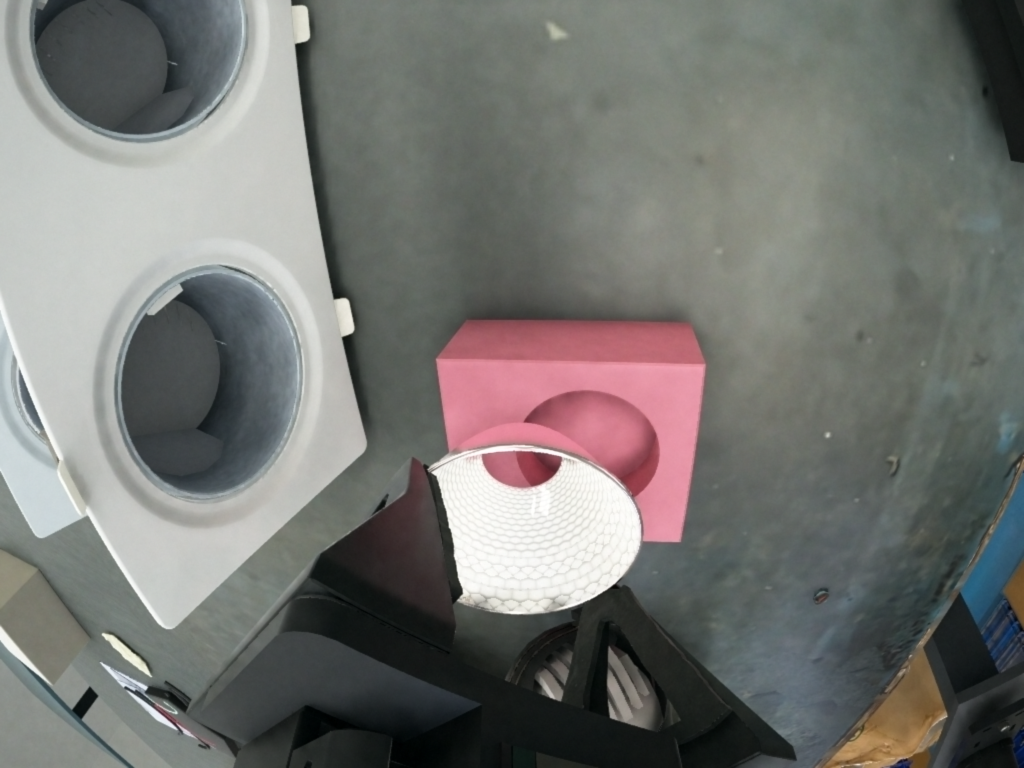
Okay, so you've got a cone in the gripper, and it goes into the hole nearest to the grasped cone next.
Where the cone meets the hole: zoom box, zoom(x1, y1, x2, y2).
zoom(310, 180, 760, 630)
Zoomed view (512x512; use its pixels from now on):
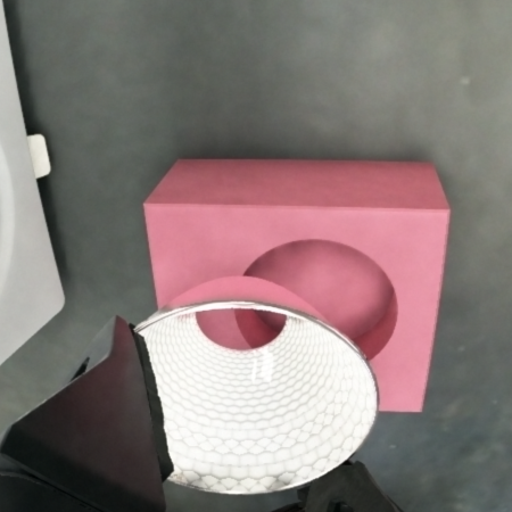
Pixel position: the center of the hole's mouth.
[315, 312]
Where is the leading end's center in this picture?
[241, 316]
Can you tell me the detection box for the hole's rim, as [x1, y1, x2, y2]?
[233, 239, 397, 375]
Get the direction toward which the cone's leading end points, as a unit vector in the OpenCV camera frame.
[0.04, -0.51, 0.86]
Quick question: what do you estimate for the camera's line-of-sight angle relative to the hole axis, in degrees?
34
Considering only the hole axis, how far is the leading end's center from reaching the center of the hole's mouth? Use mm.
12 mm
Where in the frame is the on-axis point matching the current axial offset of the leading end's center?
[312, 335]
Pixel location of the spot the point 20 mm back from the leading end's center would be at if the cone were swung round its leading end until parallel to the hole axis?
[228, 356]
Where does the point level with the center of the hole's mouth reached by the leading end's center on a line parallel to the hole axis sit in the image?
[247, 294]
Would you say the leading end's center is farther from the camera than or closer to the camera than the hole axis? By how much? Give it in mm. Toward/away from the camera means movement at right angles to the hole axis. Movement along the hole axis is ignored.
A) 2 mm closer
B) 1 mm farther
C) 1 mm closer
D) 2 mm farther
A
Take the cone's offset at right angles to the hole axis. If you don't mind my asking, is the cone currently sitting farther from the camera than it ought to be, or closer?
closer
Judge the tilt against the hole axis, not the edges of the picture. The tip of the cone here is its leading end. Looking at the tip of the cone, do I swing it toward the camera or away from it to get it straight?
Away
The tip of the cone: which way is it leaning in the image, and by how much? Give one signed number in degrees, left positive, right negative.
9°
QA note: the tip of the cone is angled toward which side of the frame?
Left
